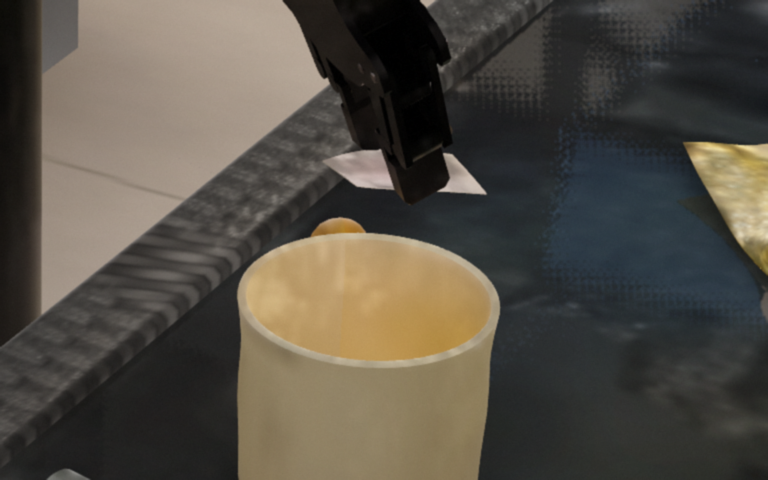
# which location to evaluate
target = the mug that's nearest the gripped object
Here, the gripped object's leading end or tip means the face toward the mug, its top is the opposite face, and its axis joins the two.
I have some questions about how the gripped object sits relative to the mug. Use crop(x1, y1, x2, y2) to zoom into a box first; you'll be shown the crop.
crop(130, 40, 560, 470)
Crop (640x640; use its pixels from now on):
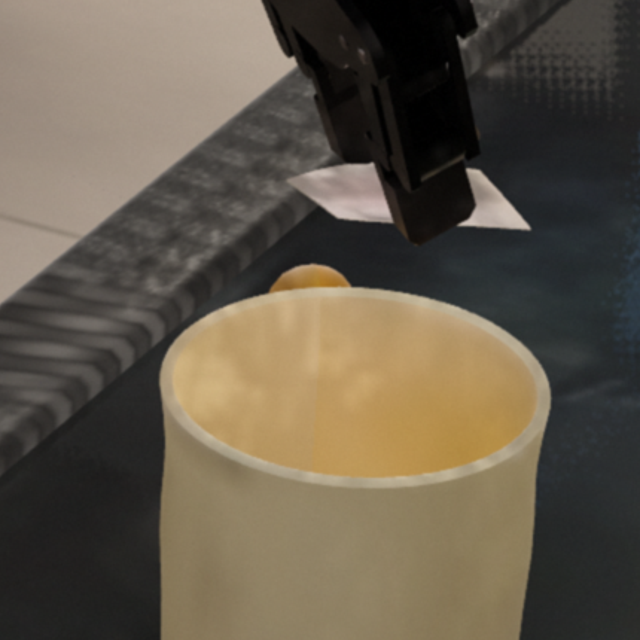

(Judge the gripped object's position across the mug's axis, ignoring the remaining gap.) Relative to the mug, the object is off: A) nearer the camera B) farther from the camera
B

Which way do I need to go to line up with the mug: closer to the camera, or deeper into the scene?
Closer to the camera.

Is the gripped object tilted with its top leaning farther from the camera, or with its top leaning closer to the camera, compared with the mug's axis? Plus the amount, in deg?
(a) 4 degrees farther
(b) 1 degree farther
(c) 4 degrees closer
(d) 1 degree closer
a

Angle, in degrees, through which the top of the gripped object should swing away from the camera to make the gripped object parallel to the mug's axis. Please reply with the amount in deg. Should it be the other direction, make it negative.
-4

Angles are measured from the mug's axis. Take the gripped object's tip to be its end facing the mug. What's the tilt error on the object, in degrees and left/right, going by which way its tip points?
15° left

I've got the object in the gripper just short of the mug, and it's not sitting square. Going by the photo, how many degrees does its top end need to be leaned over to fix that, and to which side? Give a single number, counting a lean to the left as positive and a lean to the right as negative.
15°

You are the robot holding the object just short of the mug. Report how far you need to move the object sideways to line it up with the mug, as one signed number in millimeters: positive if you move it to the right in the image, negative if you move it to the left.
-4 mm

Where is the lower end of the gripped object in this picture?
(385, 201)

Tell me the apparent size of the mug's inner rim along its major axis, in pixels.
367

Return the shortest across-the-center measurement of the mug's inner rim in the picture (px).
184

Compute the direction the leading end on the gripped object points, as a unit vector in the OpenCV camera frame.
[-0.32, 0.86, 0.40]

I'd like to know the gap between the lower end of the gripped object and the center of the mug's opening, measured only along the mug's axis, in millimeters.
47

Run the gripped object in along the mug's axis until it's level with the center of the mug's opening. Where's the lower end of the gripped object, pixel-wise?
(373, 376)
